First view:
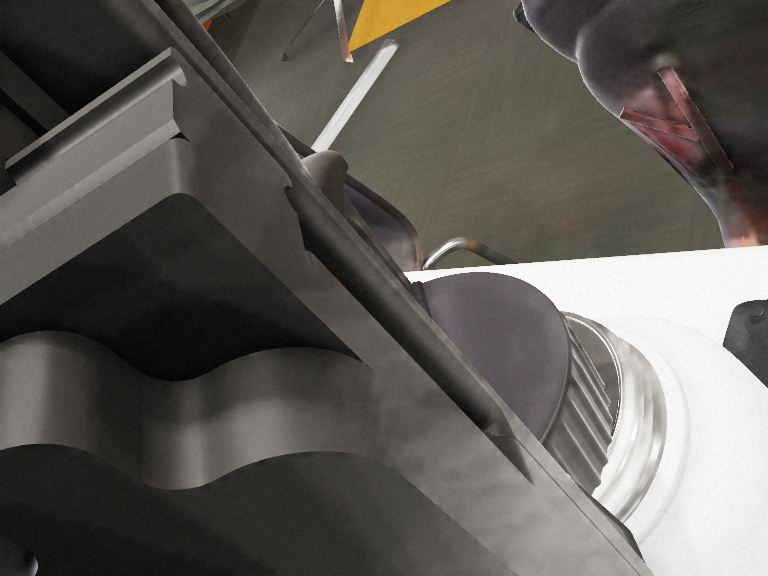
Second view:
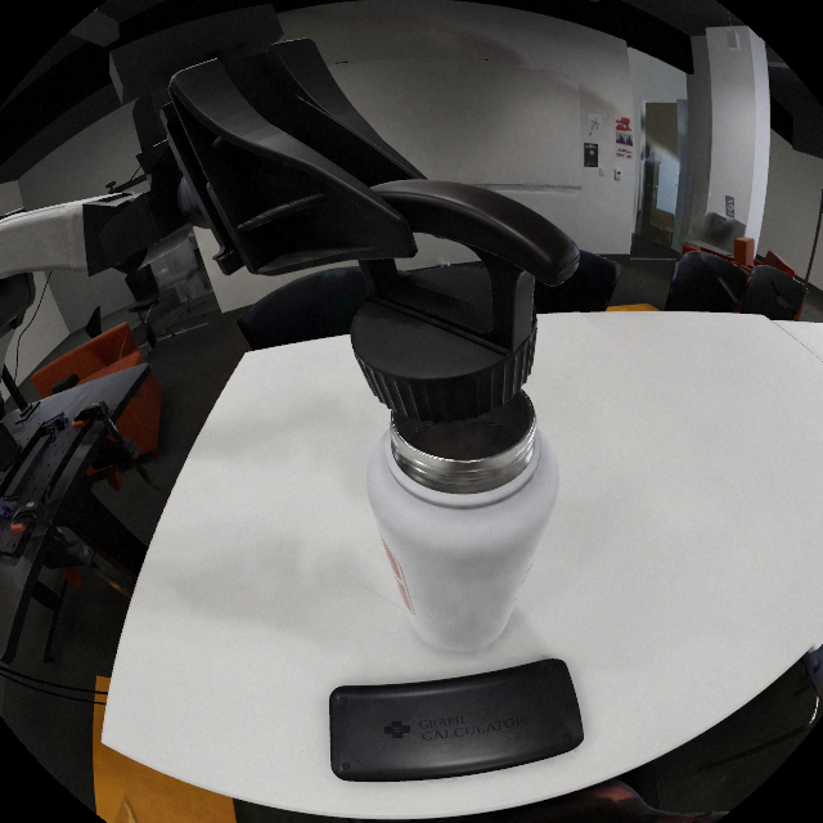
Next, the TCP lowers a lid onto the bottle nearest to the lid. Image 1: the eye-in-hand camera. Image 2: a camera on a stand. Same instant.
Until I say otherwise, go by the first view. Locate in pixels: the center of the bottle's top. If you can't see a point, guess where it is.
[515, 415]
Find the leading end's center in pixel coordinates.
[463, 455]
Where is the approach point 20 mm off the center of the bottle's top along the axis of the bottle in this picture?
[463, 379]
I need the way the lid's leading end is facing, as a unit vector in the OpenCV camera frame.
[0.52, 0.64, 0.56]
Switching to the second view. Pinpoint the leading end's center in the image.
[448, 355]
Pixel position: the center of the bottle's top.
[462, 408]
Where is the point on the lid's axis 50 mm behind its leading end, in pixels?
[428, 241]
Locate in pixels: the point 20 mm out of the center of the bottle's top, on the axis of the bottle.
[461, 364]
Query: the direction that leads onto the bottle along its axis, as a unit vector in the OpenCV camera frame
[0.10, 0.77, 0.63]
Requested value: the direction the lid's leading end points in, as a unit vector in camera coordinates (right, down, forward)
[0.19, 0.62, 0.76]
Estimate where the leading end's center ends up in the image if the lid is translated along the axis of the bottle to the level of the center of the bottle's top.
[449, 385]
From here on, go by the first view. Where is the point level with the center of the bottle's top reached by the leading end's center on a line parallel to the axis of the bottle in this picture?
[504, 480]
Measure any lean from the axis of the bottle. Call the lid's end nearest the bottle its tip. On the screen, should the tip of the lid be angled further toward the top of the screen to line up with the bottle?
Yes
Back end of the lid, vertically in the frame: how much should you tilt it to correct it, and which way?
12°, down
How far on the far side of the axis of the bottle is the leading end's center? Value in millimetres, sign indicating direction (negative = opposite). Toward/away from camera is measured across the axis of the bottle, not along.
-7.8
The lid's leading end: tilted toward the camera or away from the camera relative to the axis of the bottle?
Away
